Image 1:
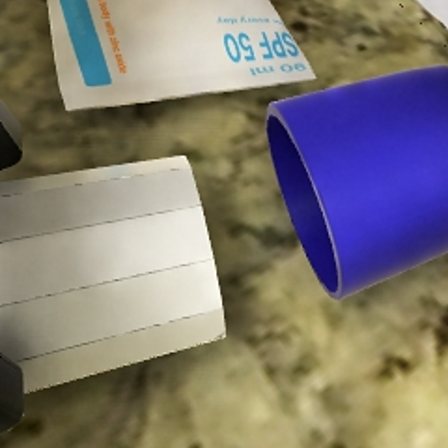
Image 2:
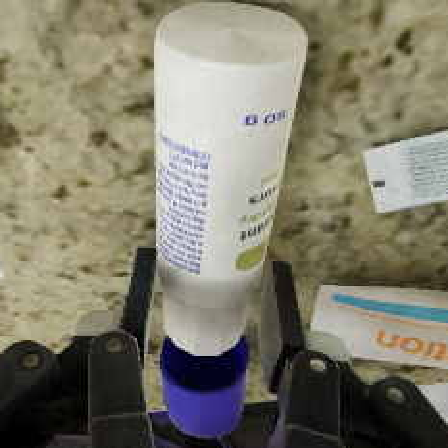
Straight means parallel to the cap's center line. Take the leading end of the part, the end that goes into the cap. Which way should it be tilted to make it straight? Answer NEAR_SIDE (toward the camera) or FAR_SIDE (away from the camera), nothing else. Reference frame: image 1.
NEAR_SIDE
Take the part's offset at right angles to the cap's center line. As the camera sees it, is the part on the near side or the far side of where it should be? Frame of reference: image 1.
the far side
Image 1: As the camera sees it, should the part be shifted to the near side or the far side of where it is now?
the near side
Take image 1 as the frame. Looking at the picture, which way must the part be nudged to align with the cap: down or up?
Up
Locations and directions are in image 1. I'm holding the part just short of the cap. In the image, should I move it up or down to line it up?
up
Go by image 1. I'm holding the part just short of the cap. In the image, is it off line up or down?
down
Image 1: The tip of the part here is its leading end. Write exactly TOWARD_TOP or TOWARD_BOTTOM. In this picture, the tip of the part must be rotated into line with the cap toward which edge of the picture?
TOWARD_TOP
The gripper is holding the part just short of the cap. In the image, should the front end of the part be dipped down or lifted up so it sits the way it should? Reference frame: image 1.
up
